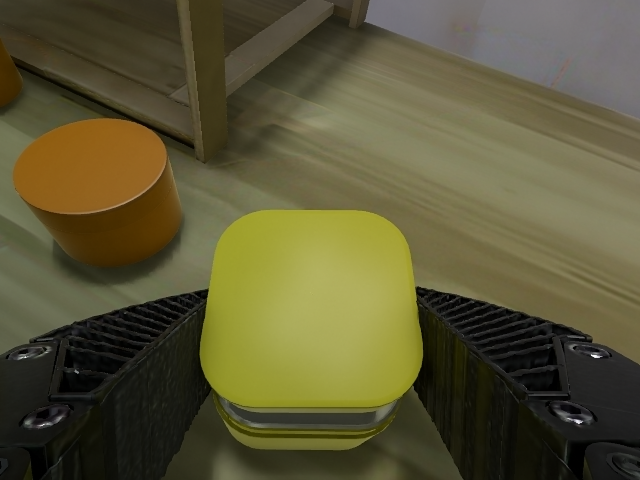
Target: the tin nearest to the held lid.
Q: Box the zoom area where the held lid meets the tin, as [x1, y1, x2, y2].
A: [130, 80, 520, 470]
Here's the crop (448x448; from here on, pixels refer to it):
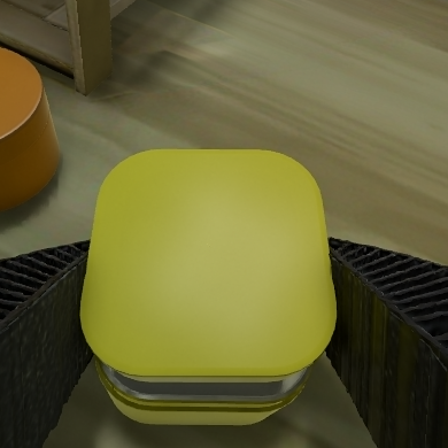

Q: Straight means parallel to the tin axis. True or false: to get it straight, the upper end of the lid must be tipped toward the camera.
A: False

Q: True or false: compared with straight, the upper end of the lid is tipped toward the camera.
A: True

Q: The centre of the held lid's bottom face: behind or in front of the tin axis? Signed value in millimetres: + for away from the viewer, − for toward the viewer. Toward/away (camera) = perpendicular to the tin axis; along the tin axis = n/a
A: 4

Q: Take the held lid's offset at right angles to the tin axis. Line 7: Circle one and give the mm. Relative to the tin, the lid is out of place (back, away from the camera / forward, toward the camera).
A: Back, away from the camera, 4 mm

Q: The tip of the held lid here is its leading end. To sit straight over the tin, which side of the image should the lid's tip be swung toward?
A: Left

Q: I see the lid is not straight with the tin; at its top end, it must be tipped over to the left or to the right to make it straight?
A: It must be tipped to the right.

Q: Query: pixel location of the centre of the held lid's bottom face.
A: [209, 262]

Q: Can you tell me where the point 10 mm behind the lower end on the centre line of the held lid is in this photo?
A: [209, 248]

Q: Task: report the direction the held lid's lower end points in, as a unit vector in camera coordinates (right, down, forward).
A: [-0.01, 0.50, 0.86]

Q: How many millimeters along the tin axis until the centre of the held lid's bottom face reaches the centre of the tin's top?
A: 8 mm

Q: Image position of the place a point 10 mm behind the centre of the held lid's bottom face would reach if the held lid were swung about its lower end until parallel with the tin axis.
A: [213, 244]

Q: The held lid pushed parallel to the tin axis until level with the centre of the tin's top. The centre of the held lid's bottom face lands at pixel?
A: [206, 275]

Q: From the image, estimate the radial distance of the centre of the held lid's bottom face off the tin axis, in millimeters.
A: 4 mm
